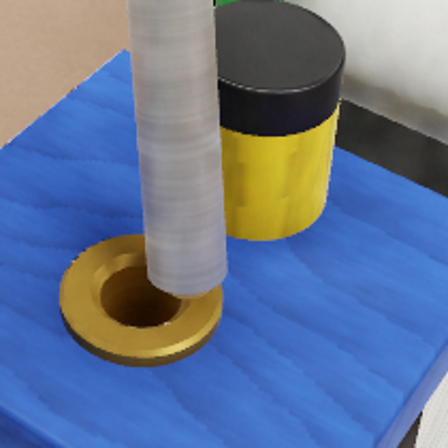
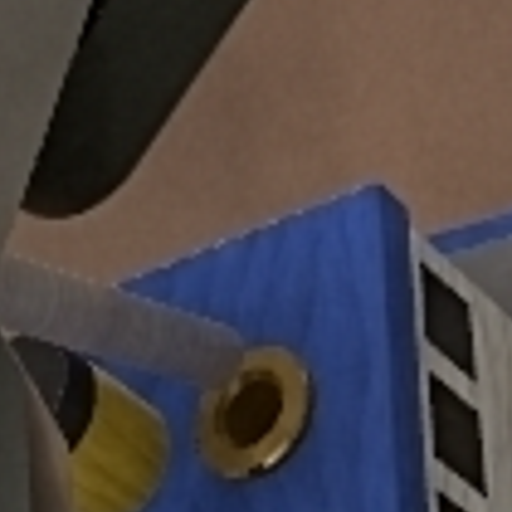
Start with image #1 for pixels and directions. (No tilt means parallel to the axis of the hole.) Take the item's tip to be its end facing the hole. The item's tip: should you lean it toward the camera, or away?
away
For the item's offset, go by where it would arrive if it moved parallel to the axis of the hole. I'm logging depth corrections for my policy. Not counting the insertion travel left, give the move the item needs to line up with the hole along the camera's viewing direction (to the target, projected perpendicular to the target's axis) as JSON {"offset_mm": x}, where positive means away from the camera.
{"offset_mm": 2.2}
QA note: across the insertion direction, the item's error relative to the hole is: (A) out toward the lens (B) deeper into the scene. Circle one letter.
A
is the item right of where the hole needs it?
yes
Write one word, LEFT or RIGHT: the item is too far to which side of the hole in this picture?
RIGHT
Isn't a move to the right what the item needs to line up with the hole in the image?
No
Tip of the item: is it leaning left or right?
Right.
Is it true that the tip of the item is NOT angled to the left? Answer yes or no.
yes
